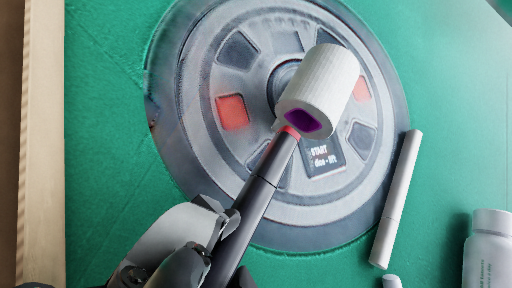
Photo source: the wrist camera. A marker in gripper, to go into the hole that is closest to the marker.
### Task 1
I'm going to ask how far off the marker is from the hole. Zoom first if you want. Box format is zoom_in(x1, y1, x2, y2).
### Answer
zoom_in(200, 70, 340, 210)
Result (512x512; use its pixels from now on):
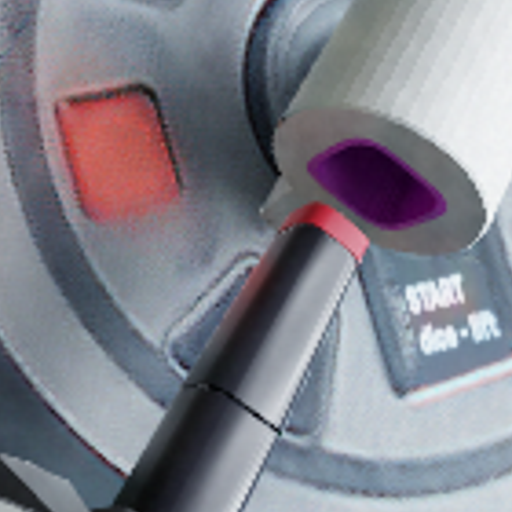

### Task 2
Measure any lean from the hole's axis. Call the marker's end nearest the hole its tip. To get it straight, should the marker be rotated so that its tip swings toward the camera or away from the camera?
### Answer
Toward the camera

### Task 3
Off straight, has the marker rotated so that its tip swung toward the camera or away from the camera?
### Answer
Away from the camera

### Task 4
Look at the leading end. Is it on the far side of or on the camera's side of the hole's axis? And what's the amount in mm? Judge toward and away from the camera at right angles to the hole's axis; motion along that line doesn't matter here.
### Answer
far side, 1.6 mm

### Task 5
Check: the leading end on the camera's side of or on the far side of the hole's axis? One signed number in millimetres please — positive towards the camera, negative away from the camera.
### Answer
-1.6
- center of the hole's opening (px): [374, 186]
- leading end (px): [329, 226]
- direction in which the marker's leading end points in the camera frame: [0.47, -0.79, 0.40]
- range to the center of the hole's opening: 15.0 cm
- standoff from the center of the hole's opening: 9.9 mm
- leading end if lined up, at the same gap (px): [350, 232]
